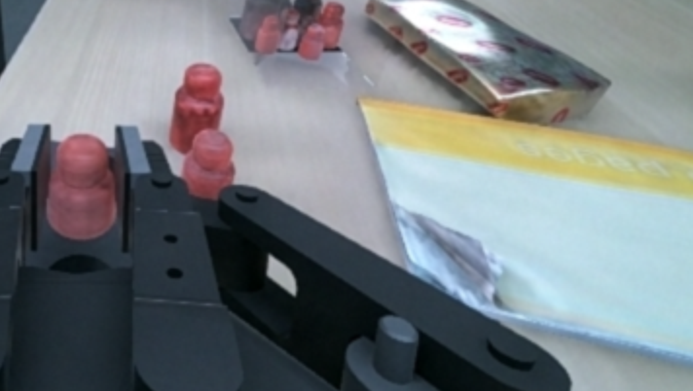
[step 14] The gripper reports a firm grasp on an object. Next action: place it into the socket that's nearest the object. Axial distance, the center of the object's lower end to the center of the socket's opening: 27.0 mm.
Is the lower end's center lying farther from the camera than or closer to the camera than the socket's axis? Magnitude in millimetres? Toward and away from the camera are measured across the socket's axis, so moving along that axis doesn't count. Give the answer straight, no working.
10.7 mm farther
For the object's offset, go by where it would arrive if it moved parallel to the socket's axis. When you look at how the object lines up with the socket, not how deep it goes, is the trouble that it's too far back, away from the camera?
Yes
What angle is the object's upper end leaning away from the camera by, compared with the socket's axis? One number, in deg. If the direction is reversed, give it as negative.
5
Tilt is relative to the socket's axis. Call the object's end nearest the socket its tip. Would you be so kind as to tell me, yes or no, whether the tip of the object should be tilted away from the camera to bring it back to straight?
Yes
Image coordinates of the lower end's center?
(81, 213)
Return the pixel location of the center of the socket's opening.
(79, 290)
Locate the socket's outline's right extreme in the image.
(120, 290)
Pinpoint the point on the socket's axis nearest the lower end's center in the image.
(80, 241)
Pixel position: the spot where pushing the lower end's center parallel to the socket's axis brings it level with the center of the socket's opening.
(80, 263)
